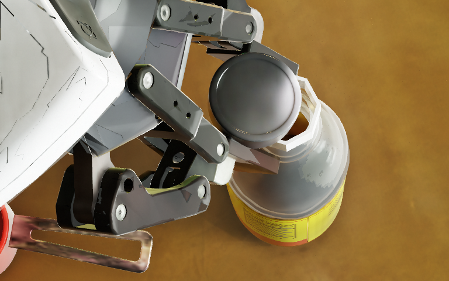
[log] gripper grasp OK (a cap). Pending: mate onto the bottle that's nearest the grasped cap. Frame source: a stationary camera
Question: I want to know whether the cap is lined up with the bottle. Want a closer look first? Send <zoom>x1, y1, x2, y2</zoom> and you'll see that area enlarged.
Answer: <zoom>130, 0, 380, 250</zoom>
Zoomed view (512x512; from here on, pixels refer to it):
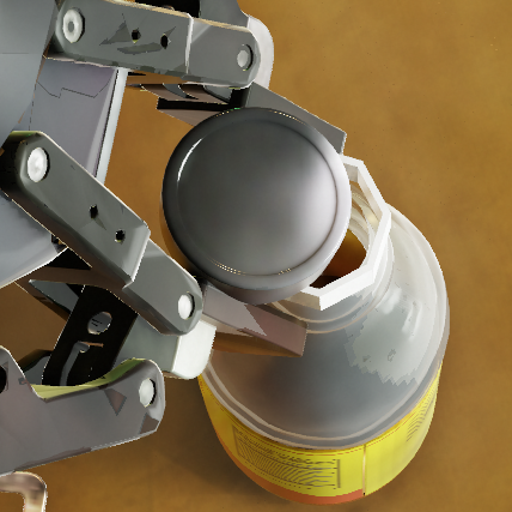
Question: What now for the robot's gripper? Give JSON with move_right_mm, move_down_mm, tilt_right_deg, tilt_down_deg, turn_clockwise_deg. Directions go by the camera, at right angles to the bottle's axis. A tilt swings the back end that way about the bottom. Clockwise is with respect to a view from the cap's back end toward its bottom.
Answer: {"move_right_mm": 11.8, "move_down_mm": -0.4, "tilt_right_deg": -7, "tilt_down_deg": -1, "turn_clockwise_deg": 0}
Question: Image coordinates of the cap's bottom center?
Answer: (250, 215)
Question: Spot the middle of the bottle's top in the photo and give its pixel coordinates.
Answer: (312, 219)
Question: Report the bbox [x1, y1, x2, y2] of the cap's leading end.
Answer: [158, 127, 341, 305]
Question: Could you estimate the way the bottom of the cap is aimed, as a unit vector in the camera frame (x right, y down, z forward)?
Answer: [-0.07, 0.17, 0.98]
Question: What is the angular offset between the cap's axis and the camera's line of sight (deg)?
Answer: 12
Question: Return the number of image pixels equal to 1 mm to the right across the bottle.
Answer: 5.2
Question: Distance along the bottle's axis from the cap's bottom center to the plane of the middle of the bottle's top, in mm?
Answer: Can't tell exactly from nearly end-on: roughly 0 to 47 mm. A look from the side would help.
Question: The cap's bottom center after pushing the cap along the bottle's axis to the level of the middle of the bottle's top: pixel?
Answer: (251, 222)
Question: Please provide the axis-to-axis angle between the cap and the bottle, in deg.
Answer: 7
